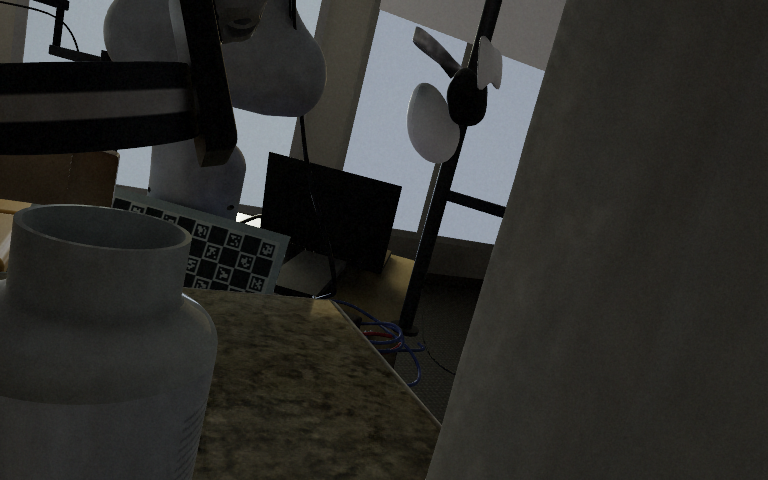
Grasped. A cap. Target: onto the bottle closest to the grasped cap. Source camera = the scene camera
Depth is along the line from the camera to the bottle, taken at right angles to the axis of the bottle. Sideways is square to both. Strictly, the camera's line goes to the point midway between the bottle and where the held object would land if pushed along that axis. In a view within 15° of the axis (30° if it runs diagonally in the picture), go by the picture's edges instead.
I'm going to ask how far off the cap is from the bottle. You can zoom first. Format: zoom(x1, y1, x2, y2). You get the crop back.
zoom(0, 0, 360, 360)
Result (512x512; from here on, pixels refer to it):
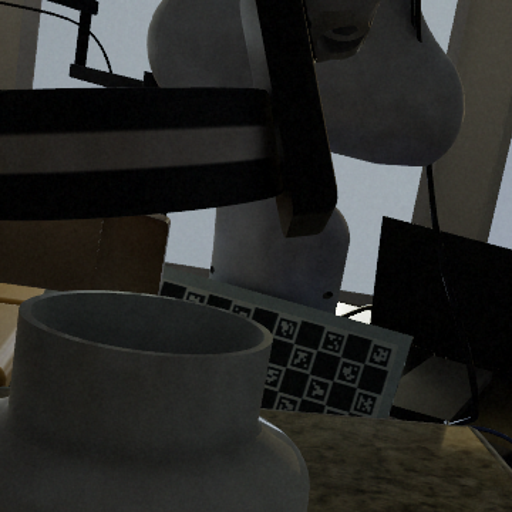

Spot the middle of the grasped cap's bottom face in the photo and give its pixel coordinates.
(137, 200)

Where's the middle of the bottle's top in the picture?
(155, 321)

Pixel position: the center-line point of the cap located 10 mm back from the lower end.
(123, 126)

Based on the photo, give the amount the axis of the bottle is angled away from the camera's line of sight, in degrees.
75

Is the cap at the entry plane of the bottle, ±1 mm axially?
No

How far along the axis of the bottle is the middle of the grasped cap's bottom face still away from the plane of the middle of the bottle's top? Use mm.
15.6 mm

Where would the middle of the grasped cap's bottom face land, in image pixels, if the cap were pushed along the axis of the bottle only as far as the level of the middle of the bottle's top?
(122, 307)

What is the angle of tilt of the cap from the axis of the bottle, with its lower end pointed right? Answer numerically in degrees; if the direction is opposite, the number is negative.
17

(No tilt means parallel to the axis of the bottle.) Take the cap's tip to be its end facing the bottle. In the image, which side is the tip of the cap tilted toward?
Right

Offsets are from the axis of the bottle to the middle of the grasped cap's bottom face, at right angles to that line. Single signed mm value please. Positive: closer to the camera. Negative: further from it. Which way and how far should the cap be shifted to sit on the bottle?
5.0

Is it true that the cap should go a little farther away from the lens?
No

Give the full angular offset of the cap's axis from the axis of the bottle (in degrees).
17
